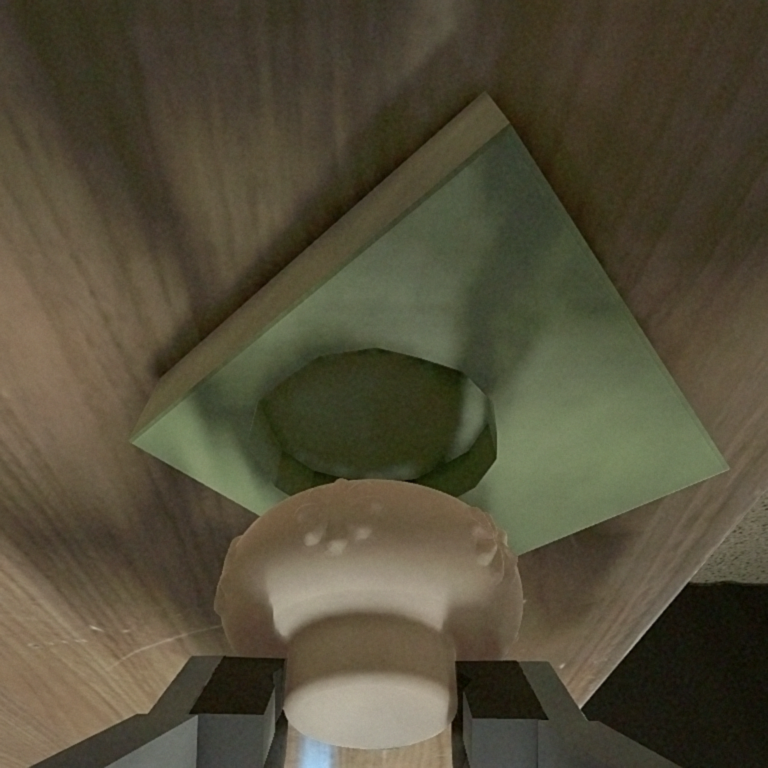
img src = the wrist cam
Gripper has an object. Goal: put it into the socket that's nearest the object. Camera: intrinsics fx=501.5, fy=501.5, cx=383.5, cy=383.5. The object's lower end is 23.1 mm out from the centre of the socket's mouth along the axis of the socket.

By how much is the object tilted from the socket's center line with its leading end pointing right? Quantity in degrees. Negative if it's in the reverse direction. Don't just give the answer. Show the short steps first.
Leading end at (372, 558)
20 mm back along its center line: (371, 668)
If it were straight, that would be at (371, 672)
The difference has a component of 0.4 px left
At about 6.31 px/mm, that's 0.4 / 6.31 = 0.1 mm
Its tail end leans asin(0.1 / 20) = 0° that way
So: 0
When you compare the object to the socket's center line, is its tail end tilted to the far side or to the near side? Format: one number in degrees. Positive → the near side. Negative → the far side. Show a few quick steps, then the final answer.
If it were straight, the object would be seen about 60° from end-on
It's seen about 56° from end-on
Its tail end leans 60 - 56 = 4° to the near side, so its leading end points to the far side
So: +4
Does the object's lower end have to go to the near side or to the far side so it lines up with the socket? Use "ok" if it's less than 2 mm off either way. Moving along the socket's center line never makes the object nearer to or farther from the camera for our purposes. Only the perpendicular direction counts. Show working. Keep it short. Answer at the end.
Leading end at (372, 558), socket at (375, 448)
Gap along the axis ≈ 23.1 mm
Pushed straight in, it lands at (373, 463)
Its miss has a component of 15.5 px to the far side
Scale that way ≈ 3.0 px/mm
Offset = 15.5 / 3.0 = 5.2 mm
So: near side
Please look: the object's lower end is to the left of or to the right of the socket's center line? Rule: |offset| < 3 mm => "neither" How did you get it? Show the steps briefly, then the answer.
Leading end at (372, 558), socket at (375, 448)
Gap along the axis ≈ 23.1 mm
Pushed straight in, it lands at (373, 463)
Its miss has a component of 1.5 px left
Scale that way ≈ 4.52 px/mm
Offset = 1.5 / 4.52 = 0.3 mm
So: neither
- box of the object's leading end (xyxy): [249, 473, 496, 621]
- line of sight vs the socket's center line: 48 degrees
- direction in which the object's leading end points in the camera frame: [-0.01, -0.59, 0.81]
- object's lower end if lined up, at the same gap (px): (374, 543)
